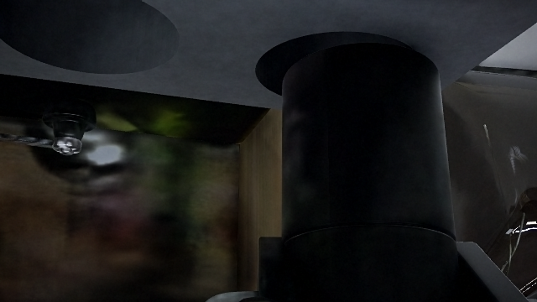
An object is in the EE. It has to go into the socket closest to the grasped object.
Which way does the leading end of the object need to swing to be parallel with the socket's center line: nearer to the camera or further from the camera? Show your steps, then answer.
If it were straight, the object would be seen about 66° from end-on
It's seen about 62° from end-on
Its tail end leans 66 - 62 = 4° nearer to the camera, so its leading end points further from the camera
So: Nearer

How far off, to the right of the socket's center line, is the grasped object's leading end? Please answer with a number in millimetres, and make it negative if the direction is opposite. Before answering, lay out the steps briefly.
Leading end at [359, 82], socket at [337, 72]
Gap along the axis ≈ 3.9 mm
Pushed straight in, it lands at [359, 70]
Its miss has a component of 21.7 px to the right
Scale that way ≈ 3.6 px/mm
Offset = 21.7 / 3.6 = 6.0 mm
So: 6.0
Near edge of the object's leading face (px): [359, 41]
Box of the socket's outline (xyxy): [255, 31, 421, 103]
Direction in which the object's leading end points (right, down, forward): [0.01, -0.92, 0.38]
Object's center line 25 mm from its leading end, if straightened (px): [362, 169]
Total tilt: 4 deg
